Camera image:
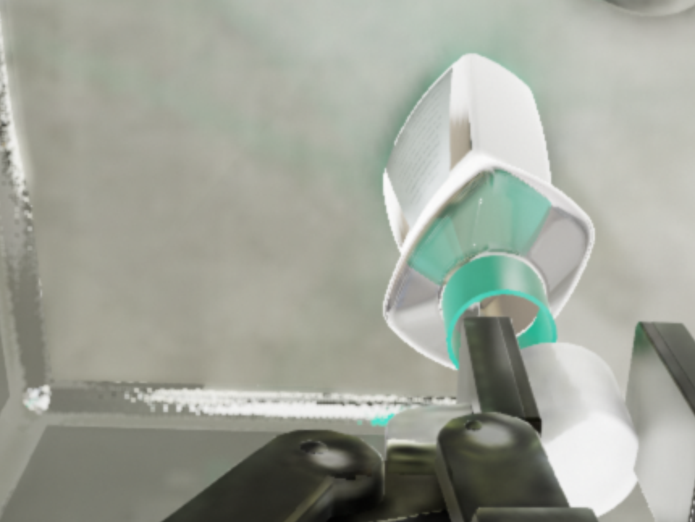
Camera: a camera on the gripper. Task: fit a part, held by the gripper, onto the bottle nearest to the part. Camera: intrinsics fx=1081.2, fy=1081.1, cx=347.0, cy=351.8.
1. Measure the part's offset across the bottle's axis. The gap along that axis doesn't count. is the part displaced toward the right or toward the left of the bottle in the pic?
toward the right
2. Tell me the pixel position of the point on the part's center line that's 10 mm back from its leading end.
(558, 438)
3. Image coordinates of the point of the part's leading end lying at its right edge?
(616, 383)
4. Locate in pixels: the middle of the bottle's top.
(501, 339)
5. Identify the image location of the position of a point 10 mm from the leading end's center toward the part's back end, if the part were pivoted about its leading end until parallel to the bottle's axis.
(555, 433)
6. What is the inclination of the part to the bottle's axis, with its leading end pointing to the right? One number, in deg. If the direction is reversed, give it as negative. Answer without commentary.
-1.2
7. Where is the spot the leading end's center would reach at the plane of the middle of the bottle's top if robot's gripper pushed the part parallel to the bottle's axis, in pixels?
(529, 341)
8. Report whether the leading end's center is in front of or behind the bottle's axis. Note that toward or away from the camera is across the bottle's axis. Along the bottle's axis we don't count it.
Behind
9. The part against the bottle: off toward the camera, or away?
away
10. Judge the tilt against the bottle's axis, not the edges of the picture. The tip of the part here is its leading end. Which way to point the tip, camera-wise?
Away from the camera.
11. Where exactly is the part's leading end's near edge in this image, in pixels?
(532, 344)
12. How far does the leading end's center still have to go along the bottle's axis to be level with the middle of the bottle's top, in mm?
21 mm
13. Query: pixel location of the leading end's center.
(546, 400)
